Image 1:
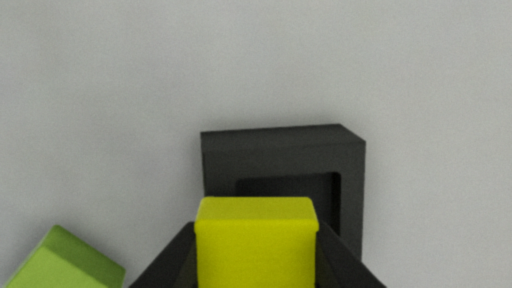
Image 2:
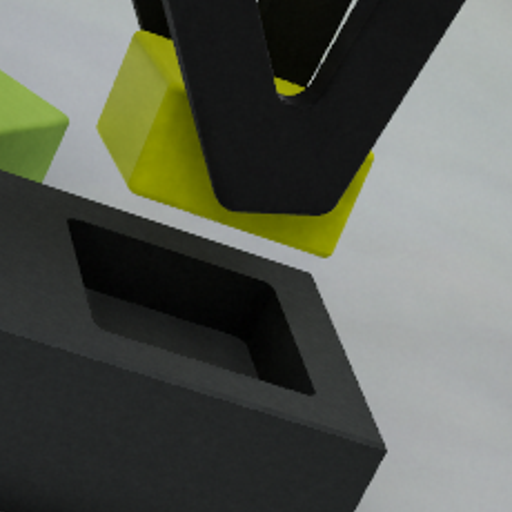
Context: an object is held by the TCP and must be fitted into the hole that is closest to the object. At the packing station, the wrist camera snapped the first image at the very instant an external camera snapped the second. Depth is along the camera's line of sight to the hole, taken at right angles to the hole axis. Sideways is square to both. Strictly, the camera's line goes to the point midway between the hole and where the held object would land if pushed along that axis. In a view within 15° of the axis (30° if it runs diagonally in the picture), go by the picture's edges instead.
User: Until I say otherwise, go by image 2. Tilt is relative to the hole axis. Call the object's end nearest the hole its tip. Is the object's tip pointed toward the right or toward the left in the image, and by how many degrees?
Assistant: Toward the right, 3°
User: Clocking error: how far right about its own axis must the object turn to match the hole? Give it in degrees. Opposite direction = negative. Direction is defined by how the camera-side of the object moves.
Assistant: 2
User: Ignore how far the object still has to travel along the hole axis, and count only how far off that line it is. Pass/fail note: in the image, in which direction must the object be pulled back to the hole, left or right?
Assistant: Right
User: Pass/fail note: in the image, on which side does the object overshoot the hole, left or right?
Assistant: Left
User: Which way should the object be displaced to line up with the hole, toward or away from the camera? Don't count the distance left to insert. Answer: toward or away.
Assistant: toward
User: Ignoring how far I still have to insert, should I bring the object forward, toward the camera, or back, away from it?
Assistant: I should bring it forward.
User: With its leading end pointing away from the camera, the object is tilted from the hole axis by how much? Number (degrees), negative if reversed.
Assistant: -7
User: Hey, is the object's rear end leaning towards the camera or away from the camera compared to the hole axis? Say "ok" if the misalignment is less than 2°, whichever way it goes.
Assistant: Away
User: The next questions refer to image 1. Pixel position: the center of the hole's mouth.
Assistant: [289, 225]
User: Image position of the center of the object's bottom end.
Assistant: [256, 246]
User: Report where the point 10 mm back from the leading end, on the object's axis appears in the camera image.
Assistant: [256, 266]
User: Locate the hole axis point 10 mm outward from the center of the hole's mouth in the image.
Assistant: [297, 241]
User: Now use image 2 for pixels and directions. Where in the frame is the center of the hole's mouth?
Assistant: [188, 304]
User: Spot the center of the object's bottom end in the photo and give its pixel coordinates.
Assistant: [208, 194]
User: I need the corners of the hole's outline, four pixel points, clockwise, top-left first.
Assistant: [65, 215], [272, 283], [318, 398], [94, 327]
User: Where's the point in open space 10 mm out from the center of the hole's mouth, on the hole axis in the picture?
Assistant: [220, 238]
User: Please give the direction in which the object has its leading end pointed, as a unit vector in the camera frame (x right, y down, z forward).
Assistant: [-0.37, 0.89, 0.26]
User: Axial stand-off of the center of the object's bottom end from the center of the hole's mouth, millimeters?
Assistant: 10.8 mm
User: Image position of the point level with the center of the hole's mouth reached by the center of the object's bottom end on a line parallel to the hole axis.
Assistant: [175, 263]
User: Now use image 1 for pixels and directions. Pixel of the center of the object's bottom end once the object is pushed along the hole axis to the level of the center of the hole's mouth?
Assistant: [250, 228]
